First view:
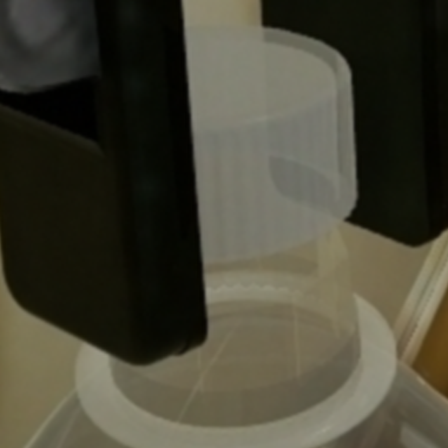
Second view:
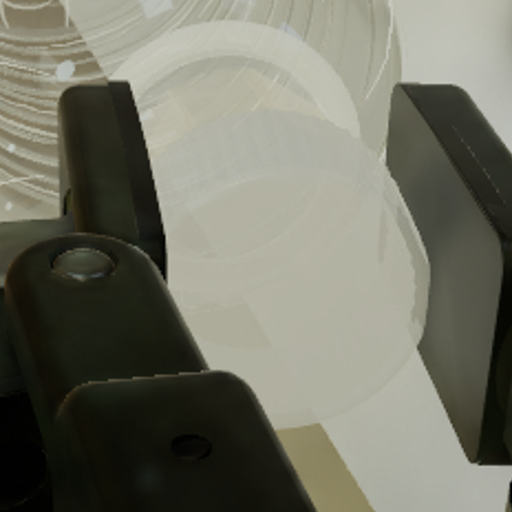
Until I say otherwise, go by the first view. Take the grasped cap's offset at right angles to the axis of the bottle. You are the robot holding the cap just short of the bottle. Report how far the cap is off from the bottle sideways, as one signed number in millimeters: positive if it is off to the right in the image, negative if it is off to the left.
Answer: -1.6 mm
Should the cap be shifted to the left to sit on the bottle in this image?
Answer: No
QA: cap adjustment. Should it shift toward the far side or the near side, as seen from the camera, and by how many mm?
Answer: Near side, 1.5 mm
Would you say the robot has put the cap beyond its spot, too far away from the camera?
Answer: Yes
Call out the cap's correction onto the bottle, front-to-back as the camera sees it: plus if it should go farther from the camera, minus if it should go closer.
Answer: -1.5 mm
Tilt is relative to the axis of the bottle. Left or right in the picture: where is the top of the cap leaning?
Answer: Right
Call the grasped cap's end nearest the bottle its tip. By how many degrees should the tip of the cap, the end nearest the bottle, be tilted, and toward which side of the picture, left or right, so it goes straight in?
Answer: 1.7° to the right
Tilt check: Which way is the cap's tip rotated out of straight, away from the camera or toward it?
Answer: The tip is rotated 6.8° toward the camera.
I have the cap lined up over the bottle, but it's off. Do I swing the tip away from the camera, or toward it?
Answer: Away from the camera.
